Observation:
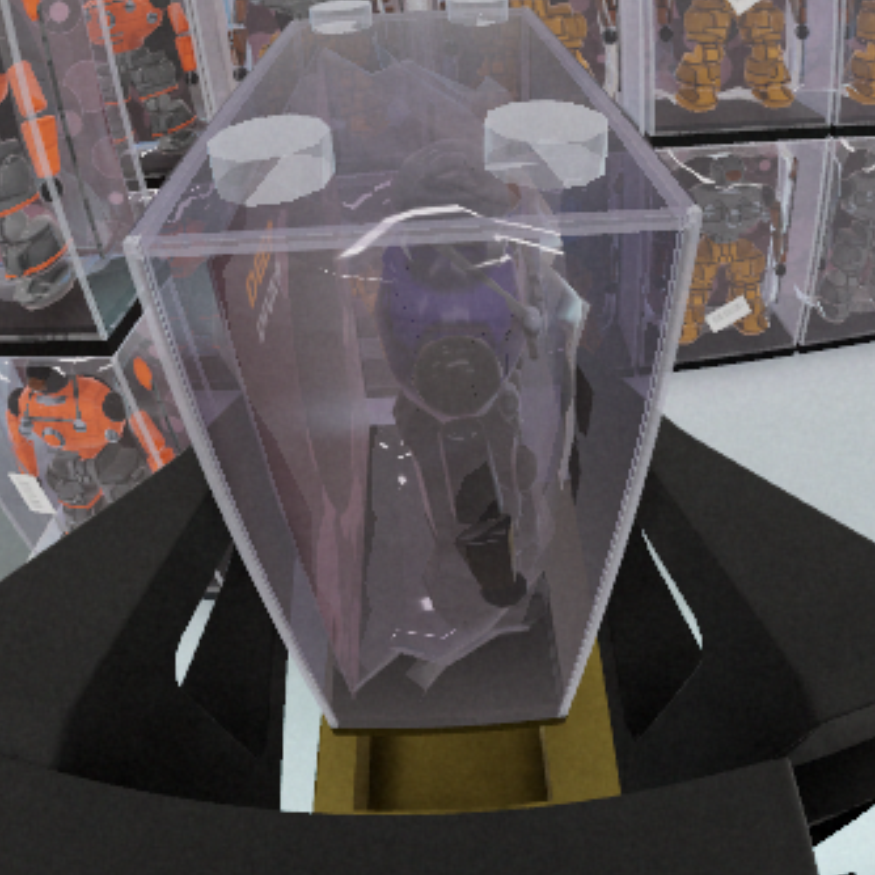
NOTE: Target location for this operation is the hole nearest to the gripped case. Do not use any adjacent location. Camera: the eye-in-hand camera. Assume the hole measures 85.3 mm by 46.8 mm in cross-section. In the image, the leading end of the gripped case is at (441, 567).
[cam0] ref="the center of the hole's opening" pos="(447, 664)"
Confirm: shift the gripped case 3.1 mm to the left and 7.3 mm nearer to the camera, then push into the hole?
No. Swing the gripped case's top 3 degrees to the left and 5 degrees further from the camera, pivoting on its leading end. Then make that move, and guide it straight in.

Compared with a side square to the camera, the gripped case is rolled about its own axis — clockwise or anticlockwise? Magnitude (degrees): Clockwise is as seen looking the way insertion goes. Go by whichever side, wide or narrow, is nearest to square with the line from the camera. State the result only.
Clockwise, 1 degree
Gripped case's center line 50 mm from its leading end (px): (432, 425)
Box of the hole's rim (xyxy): [352, 538, 553, 810]
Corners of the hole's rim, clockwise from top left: (368, 550), (518, 538), (553, 800), (352, 810)
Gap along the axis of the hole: 37.1 mm
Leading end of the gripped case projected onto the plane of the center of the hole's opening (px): (454, 640)
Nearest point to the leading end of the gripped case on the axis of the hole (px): (432, 594)
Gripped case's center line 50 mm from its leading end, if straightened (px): (415, 413)
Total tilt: 5 degrees
